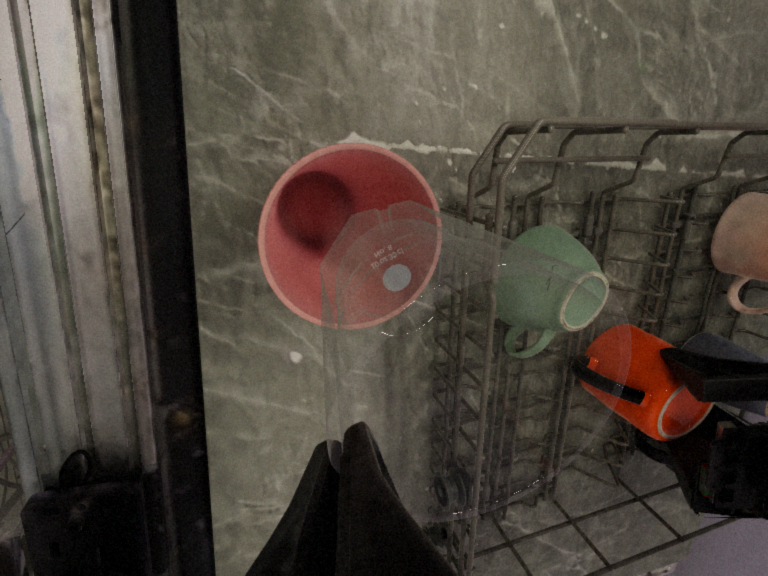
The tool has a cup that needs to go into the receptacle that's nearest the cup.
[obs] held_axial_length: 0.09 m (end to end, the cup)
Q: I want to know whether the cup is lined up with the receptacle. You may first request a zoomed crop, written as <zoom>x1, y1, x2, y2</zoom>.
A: <zoom>160, 80, 580, 500</zoom>
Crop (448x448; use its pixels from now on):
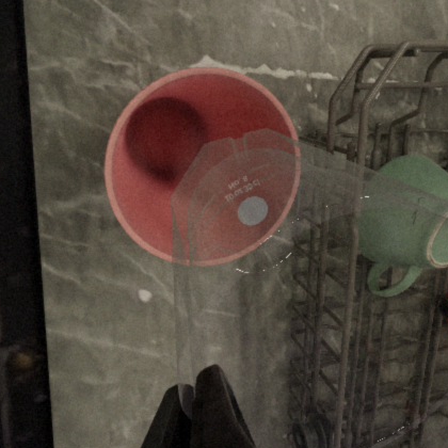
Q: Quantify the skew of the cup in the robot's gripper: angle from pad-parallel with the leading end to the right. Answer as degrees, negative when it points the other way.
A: -6
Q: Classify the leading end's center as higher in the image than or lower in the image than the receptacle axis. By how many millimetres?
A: 11.0 mm lower
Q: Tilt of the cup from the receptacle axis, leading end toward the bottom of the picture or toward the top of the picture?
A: up
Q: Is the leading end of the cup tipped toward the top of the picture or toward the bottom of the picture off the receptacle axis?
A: up
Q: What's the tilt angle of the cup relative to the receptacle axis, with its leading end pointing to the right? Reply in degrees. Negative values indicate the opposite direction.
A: +3
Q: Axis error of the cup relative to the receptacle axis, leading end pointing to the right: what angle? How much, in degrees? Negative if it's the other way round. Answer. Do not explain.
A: +3
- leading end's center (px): x=248, y=204
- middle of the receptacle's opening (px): x=209, y=173
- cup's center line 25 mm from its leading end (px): x=267, y=231
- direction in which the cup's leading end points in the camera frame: [-0.26, -0.43, 0.86]
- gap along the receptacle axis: 15.3 mm
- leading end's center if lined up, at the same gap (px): x=219, y=181
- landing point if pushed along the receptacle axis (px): x=237, y=196
